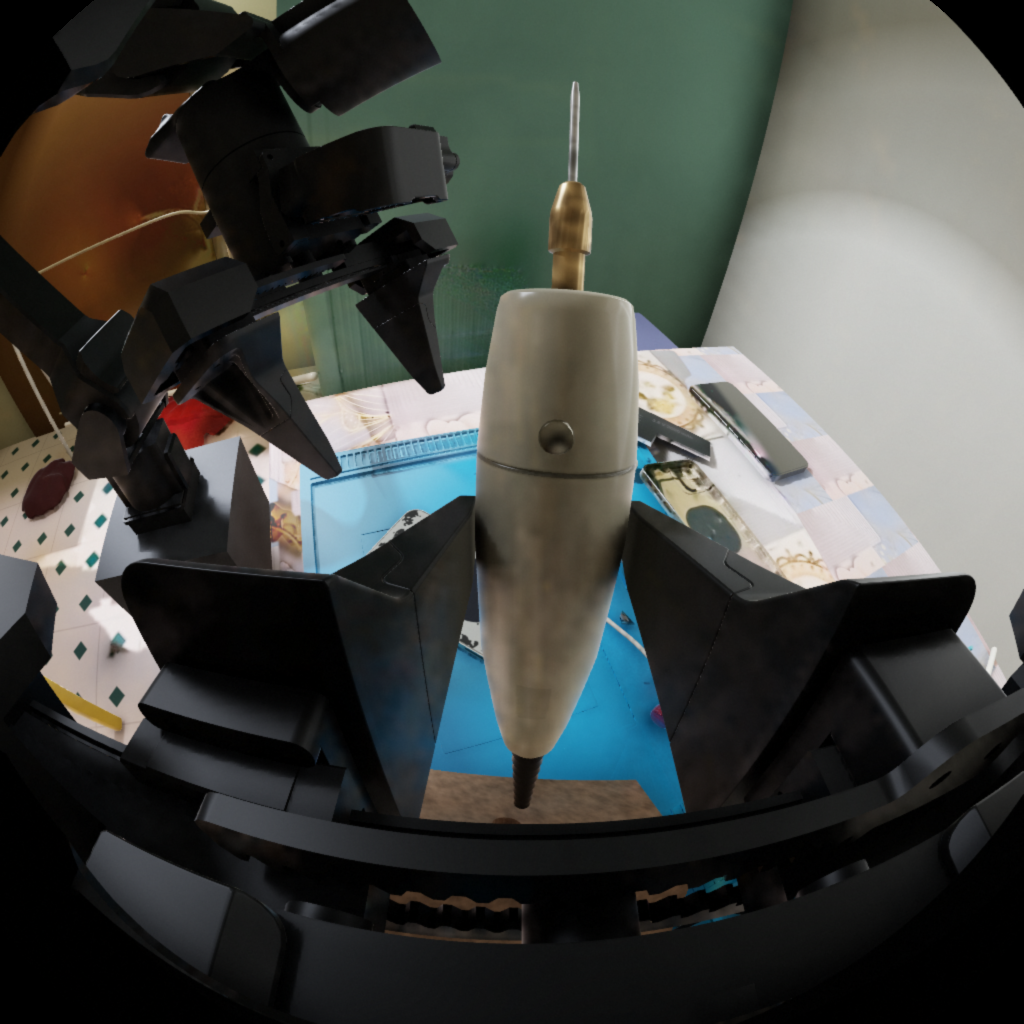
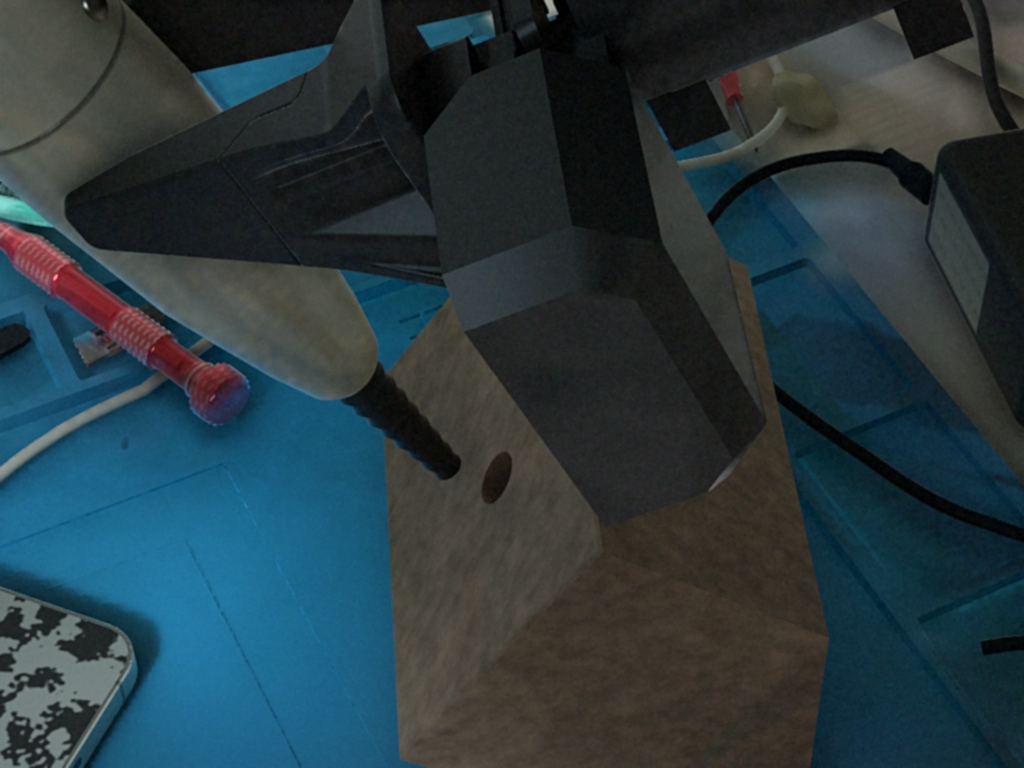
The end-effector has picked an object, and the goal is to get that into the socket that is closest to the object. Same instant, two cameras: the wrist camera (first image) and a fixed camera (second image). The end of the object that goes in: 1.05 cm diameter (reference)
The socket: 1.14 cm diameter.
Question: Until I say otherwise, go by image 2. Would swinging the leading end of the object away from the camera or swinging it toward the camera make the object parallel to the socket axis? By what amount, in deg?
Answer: 22° toward
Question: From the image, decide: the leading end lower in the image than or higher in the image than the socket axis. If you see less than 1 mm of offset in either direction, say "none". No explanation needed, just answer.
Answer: lower
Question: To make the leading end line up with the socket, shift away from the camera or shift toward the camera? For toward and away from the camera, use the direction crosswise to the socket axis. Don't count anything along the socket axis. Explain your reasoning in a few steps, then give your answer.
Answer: Image 2: leading end at (448, 466), socket at (496, 477)
Image 1: leading end at (521, 802), socket at (506, 825)
Let g be the gap along the axis, d the offset away from image 2's camera, and s the offset downward in image 2
s ≈ 1.5 mm
In image 2 it looks 10.2 mm out along the axis: 0.9 g + 0.44 d = 10.2
In image 1 it looks 4.5 mm across the axis (right is positive): 0.65 d - 0.76 s = 4.5
Solving: g = 7.1 mm, d = 8.7 mm
=> toward
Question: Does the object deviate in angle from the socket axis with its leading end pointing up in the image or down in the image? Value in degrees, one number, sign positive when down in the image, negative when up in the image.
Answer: 16
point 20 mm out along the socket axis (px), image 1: (513, 781)
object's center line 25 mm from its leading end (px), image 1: (526, 765)
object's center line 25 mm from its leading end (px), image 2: (383, 404)
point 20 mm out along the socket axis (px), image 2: (413, 445)
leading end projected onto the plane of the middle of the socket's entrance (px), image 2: (477, 478)
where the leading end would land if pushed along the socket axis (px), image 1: (519, 816)
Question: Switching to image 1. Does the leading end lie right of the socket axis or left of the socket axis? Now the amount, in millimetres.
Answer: 4.4 mm right
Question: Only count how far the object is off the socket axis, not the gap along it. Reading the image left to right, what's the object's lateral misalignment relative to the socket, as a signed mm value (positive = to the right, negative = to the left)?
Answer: +4.4 mm
